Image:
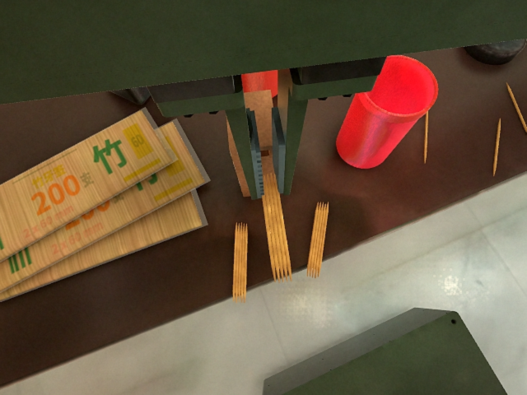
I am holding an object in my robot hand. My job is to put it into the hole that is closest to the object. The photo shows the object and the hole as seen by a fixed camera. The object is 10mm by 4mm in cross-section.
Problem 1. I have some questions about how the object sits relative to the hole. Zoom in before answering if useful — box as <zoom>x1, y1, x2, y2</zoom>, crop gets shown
<zoom>220, 130, 340, 250</zoom>
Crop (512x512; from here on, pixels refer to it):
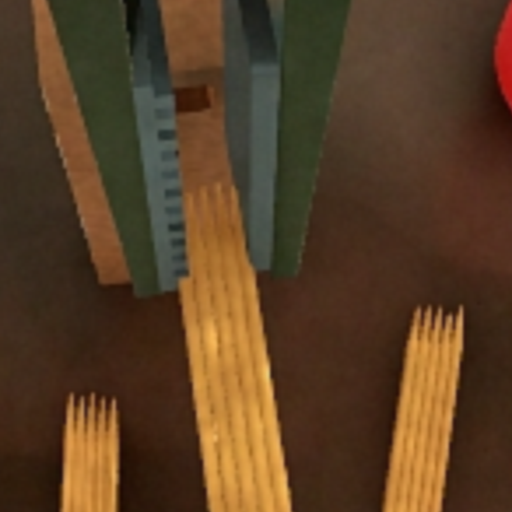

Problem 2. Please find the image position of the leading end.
x=202, y=187

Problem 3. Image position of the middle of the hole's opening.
x=164, y=103

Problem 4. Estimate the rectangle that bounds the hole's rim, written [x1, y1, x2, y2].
[113, 84, 212, 121]

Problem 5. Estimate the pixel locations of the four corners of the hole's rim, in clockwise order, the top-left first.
x=113, y=96, x=212, y=84, x=212, y=109, x=118, y=121

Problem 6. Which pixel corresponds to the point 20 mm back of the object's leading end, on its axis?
x=222, y=325

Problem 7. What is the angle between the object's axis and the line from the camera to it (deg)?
66.2

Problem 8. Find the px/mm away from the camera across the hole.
3.4

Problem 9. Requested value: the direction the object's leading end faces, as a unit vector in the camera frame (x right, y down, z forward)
[-0.13, -0.94, 0.33]

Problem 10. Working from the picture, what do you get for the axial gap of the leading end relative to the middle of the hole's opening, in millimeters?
14

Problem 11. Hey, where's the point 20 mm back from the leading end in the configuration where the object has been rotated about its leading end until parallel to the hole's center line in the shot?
x=221, y=326

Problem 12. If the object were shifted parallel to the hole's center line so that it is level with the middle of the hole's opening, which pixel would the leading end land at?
x=190, y=96

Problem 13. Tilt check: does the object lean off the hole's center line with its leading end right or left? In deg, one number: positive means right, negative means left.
-0.5

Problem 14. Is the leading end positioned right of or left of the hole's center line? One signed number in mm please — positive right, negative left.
4

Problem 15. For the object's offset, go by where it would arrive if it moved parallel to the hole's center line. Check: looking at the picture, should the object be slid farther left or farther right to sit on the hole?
Farther left

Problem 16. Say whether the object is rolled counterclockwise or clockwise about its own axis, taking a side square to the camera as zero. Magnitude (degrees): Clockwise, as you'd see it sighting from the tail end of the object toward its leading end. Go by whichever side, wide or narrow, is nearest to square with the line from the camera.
1.5° clockwise

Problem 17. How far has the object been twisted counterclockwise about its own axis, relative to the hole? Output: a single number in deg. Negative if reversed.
0.8
